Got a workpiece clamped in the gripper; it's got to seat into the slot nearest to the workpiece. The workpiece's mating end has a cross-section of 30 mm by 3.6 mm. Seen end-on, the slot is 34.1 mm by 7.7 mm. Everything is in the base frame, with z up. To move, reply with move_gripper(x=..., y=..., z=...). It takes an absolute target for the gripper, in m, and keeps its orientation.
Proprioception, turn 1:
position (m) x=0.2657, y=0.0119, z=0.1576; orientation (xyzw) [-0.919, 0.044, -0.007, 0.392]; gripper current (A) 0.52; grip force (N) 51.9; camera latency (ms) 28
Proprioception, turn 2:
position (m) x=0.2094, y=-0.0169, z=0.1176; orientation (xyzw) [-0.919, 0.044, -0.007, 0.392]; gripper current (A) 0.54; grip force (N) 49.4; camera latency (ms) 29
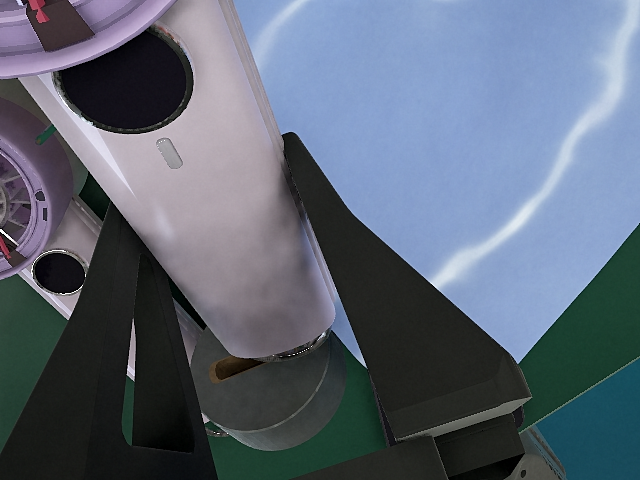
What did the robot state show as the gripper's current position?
x=0.2094, y=-0.0169, z=0.1176

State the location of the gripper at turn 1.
x=0.2657, y=0.0119, z=0.1576

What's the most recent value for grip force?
49.4 N
